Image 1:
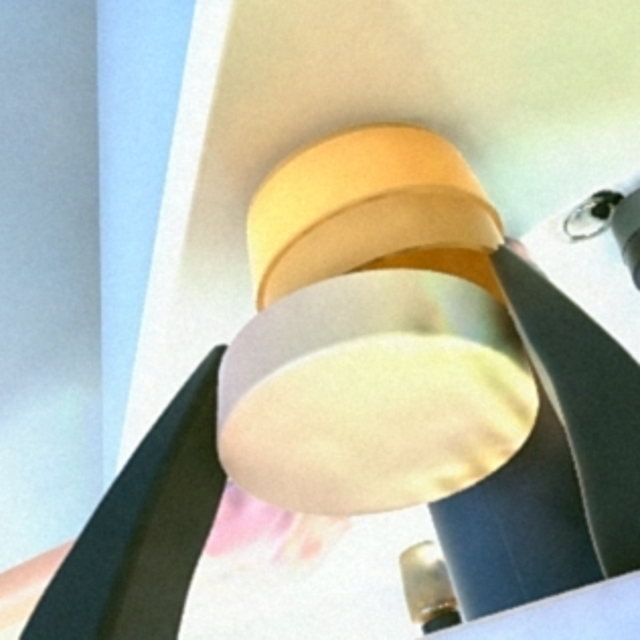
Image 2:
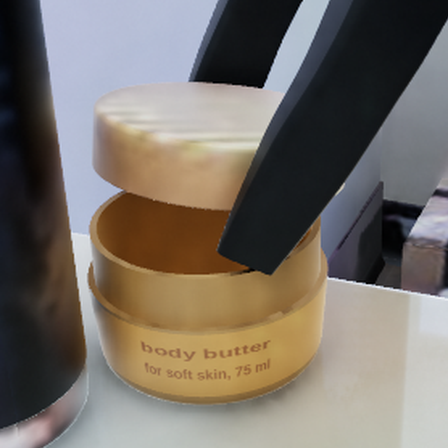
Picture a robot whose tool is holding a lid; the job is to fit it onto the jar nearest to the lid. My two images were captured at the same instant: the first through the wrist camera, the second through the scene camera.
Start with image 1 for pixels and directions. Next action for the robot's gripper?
Swing the lid's tail end 8° right and 7° away from the camera, pivoting on its leading end. Shift the lid 11 mm right and 5 mm away from the camera. Then guide it straight on.
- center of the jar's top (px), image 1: (402, 324)
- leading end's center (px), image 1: (371, 368)
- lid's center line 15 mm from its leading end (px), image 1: (380, 428)
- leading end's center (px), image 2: (219, 170)
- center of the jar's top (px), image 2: (205, 220)
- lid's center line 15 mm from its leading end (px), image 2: (223, 119)
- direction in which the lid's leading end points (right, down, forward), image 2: [-0.11, 0.92, 0.39]
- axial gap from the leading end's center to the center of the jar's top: 10 mm
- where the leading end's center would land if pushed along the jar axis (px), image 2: (221, 202)
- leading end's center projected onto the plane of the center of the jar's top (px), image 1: (359, 330)
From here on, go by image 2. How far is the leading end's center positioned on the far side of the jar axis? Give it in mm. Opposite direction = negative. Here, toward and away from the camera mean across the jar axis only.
11
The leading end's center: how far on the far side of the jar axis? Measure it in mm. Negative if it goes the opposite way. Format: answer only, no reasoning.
11
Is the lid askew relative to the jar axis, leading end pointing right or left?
left
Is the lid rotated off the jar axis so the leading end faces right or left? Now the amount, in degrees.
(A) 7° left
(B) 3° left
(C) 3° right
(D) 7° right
A
